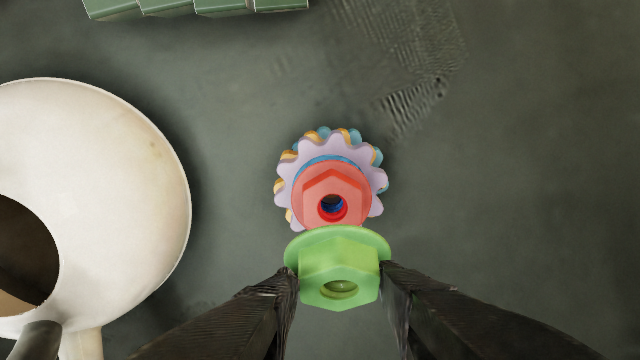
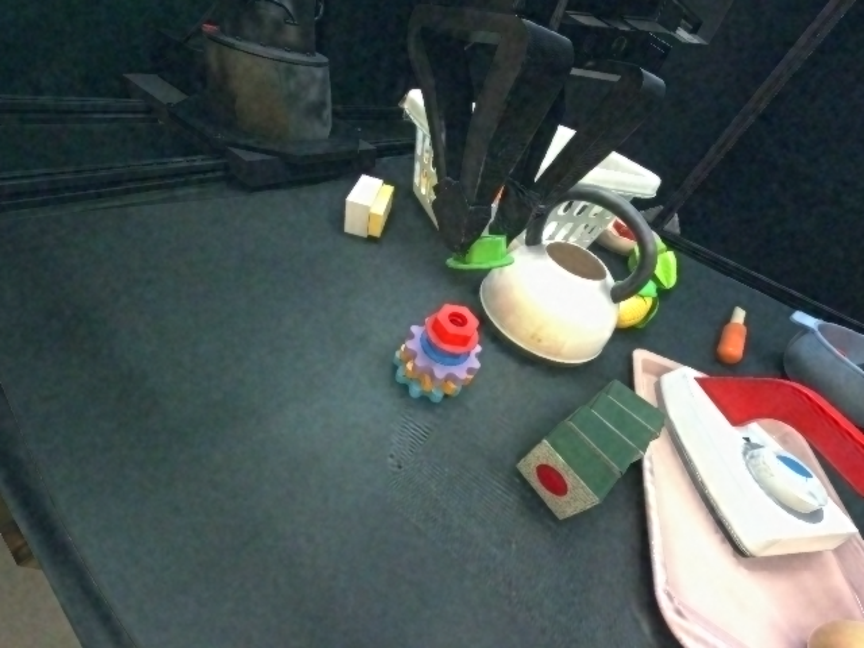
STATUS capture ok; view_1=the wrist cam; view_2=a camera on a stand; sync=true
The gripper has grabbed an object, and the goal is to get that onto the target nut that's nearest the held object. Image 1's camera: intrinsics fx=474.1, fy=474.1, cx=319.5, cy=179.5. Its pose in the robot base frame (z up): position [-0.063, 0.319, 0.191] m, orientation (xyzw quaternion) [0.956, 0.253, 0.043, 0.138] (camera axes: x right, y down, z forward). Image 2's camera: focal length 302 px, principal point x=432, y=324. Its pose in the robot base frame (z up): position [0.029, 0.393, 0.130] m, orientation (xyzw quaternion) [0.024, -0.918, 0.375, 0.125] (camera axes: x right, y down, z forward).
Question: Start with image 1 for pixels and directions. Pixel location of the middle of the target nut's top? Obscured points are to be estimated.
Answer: x=332, y=208

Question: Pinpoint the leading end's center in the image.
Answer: x=337, y=255

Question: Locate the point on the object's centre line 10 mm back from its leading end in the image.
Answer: x=338, y=282

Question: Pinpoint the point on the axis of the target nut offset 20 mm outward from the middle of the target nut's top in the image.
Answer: x=334, y=227

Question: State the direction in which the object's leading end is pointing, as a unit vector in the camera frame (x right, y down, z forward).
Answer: [-0.02, -0.73, 0.68]

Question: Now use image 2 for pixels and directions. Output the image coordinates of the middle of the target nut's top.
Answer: x=458, y=318

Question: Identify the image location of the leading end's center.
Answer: x=479, y=263

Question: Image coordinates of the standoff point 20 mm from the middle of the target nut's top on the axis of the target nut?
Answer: x=469, y=293

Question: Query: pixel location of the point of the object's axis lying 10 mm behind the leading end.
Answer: x=479, y=243

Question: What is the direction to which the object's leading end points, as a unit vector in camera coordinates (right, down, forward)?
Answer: [0.06, 0.94, 0.35]

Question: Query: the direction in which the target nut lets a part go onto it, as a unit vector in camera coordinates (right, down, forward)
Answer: [-0.25, 0.68, 0.69]

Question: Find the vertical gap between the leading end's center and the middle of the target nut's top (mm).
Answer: 39.0 mm

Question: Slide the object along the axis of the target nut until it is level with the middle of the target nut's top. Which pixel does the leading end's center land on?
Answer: x=456, y=316

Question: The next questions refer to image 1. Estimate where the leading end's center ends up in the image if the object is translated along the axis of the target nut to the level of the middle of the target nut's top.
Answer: x=332, y=212

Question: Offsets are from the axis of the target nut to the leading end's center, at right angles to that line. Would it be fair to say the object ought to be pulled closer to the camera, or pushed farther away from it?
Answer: pulled

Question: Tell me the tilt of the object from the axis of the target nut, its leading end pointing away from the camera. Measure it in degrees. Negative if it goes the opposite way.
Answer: -30

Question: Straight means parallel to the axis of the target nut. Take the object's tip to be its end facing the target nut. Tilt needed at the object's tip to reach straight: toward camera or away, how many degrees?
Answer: Away, 30°
